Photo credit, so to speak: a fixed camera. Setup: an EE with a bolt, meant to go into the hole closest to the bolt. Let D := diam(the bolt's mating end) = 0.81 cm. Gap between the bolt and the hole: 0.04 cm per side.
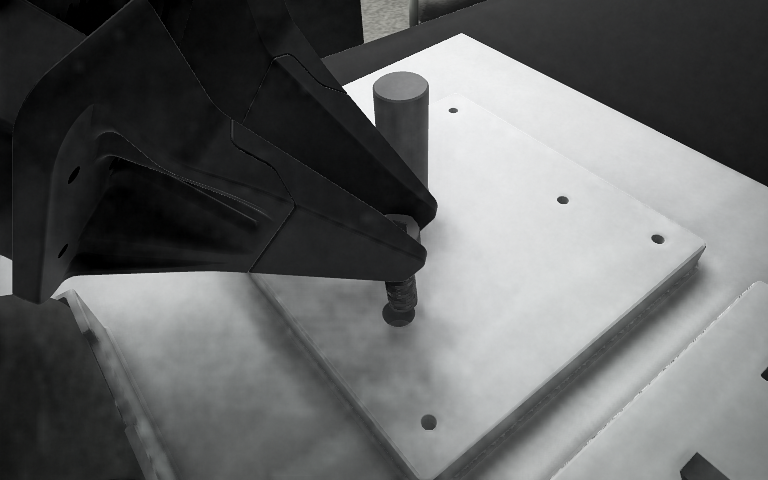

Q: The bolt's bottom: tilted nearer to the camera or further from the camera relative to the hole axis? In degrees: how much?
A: 1° nearer
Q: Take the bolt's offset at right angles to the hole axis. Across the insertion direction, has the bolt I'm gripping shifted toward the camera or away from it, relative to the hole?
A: It has shifted away from the camera.
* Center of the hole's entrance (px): (398, 312)
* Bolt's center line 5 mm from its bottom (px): (401, 290)
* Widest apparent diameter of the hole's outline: 32 px
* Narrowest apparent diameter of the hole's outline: 27 px
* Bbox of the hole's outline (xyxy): [382, 299, 414, 326]
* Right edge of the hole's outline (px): (414, 311)
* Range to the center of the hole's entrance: 14.8 cm
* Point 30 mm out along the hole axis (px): (394, 239)
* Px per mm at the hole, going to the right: 3.6
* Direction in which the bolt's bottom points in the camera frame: [0.11, 0.68, 0.73]
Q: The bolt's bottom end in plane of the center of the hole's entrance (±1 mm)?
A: Yes
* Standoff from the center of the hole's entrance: 0.9 mm
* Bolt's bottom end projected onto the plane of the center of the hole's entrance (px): (403, 303)
